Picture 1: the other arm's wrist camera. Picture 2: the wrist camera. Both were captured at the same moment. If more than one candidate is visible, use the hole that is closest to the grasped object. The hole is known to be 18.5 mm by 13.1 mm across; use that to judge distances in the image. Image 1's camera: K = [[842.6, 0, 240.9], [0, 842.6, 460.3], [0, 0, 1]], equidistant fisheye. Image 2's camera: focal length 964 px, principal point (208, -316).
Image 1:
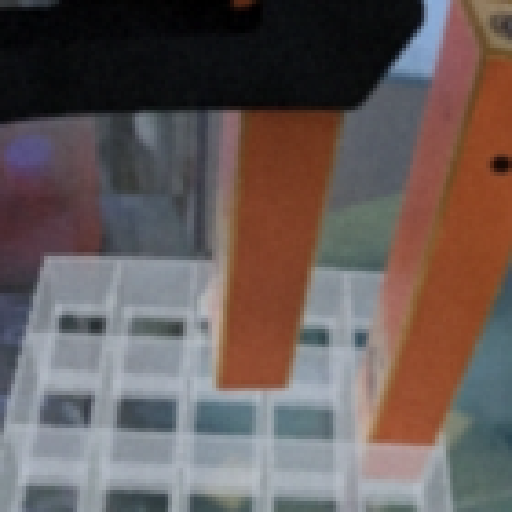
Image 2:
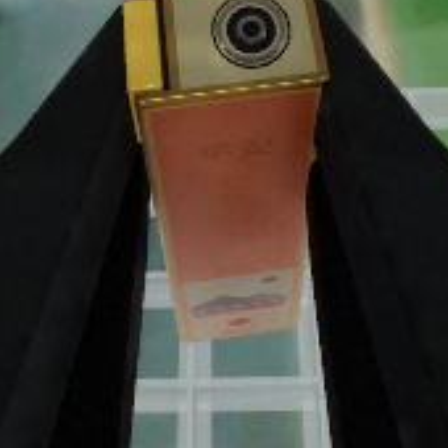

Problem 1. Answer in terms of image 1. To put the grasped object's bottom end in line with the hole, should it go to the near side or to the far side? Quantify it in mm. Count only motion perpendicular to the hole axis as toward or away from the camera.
near side, 2.8 mm
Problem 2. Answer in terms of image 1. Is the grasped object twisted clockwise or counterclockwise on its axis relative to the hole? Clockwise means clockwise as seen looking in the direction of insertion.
counterclockwise
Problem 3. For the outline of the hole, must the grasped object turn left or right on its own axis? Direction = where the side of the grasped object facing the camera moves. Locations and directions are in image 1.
left
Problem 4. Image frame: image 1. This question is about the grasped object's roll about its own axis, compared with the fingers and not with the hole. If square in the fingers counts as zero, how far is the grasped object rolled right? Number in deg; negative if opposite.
6.7
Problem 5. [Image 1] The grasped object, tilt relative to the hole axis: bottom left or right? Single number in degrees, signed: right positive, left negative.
-1.2
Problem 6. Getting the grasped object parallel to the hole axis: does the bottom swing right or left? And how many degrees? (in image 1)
right, 1.2 deg
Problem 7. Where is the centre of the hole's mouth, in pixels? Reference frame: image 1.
(227, 387)
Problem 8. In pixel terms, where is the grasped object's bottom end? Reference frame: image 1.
(247, 347)
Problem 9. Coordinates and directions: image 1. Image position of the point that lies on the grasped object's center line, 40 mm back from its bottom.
(275, 141)
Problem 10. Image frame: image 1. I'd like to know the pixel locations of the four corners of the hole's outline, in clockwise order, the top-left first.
(190, 342), (268, 346), (267, 437), (183, 432)
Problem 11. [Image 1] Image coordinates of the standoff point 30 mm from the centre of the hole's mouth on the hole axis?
(238, 251)
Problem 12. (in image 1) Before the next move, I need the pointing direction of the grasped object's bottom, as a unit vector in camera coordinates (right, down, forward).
[-0.08, 0.53, 0.84]
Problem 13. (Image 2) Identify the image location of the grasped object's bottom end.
(234, 292)
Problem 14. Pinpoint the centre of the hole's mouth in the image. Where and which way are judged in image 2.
(253, 325)
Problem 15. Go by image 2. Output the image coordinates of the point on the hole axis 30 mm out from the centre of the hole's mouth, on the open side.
(251, 268)
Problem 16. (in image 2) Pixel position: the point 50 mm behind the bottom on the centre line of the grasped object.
(230, 164)
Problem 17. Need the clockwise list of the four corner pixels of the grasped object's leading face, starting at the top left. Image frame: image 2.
(173, 258), (286, 243), (299, 328), (180, 345)
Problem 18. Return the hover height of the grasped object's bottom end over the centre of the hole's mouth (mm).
7.1 mm
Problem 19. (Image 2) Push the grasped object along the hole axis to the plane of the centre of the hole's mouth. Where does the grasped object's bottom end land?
(235, 305)
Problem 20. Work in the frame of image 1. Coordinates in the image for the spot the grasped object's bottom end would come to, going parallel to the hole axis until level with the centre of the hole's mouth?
(244, 375)
